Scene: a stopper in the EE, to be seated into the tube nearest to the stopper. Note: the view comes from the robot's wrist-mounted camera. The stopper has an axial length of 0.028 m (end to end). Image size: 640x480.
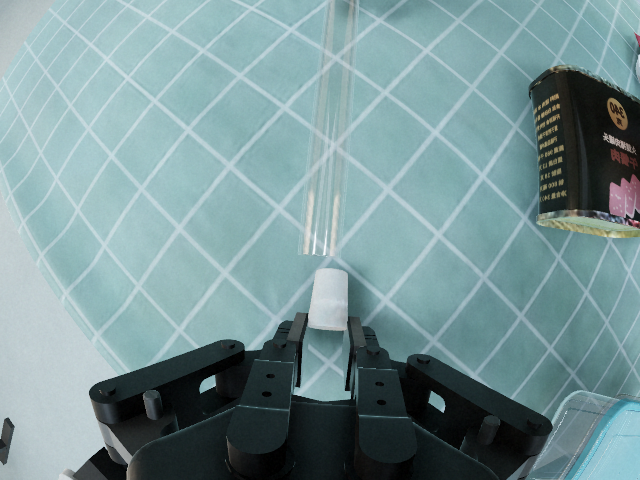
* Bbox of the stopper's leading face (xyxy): [315, 267, 347, 276]
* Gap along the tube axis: 7.7 mm
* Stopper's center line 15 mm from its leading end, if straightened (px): (329, 301)
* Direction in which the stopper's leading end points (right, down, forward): [0.09, -0.93, 0.36]
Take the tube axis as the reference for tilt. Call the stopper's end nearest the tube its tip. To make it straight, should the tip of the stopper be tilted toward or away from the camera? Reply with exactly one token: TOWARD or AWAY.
TOWARD
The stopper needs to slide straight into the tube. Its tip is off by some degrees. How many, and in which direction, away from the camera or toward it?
19 degrees, away from the camera.
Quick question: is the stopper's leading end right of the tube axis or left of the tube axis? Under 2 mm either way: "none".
Right
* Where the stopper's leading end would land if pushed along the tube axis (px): (333, 257)
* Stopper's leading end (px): (331, 272)
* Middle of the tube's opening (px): (319, 256)
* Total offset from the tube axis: 13.6 mm
